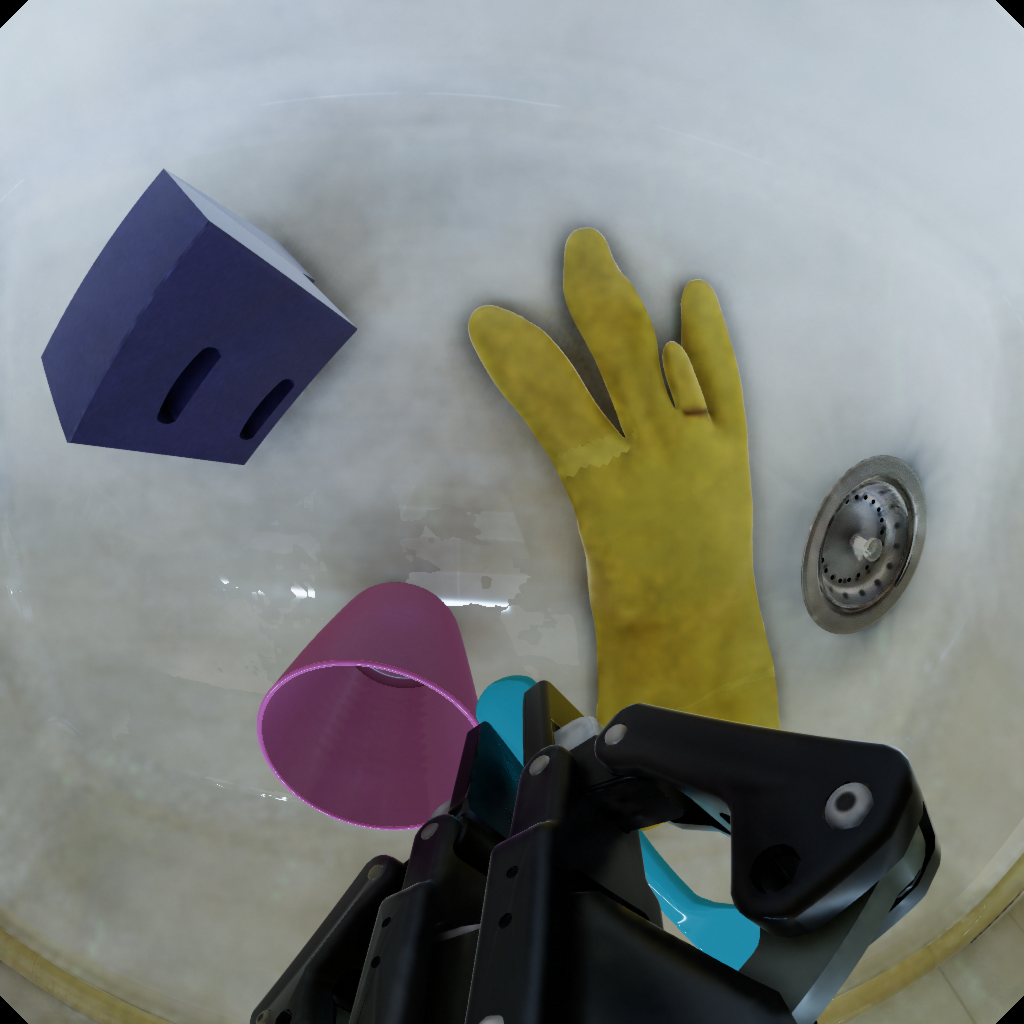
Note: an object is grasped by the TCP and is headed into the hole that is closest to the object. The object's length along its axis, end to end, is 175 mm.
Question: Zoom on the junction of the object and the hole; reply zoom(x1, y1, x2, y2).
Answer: zoom(100, 270, 660, 830)
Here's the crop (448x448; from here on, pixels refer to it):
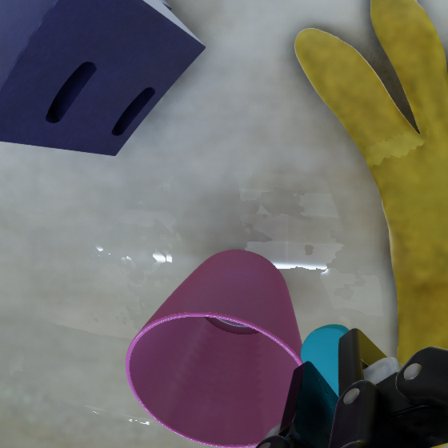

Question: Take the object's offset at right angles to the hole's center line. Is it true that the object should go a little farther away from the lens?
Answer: No

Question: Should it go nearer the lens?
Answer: Yes

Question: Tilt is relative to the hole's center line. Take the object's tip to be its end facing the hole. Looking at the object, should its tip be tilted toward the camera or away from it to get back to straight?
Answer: toward

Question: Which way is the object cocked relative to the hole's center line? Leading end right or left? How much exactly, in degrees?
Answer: Right, 7°

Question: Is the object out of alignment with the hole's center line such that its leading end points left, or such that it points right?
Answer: Right

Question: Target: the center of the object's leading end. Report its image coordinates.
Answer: (313, 331)

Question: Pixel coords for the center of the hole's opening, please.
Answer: (132, 111)

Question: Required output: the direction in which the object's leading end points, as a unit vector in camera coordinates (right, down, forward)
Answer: [-0.60, -0.75, 0.27]

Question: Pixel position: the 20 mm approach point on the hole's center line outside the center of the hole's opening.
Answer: (156, 143)

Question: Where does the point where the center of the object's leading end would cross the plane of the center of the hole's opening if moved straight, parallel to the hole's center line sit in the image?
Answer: (133, 120)
